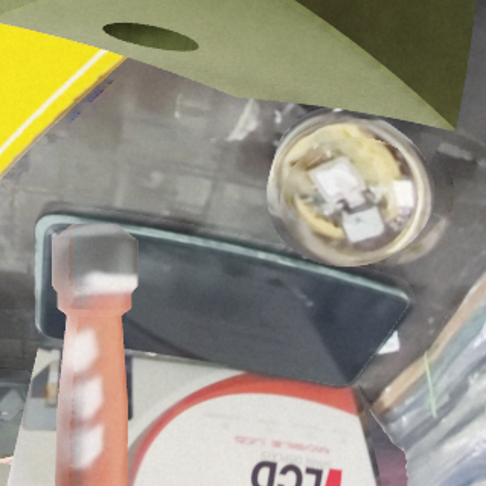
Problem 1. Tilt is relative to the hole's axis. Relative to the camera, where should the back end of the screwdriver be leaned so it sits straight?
Away from the camera
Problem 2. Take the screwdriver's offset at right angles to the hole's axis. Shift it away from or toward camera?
Toward
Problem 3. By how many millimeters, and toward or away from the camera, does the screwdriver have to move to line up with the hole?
3.5 mm toward the camera.
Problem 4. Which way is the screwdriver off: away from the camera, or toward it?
away
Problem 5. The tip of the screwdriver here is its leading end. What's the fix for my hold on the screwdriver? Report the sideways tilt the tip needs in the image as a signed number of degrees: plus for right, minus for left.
9.6°
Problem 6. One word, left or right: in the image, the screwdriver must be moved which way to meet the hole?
right
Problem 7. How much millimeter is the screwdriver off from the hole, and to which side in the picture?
3.3 mm to the left
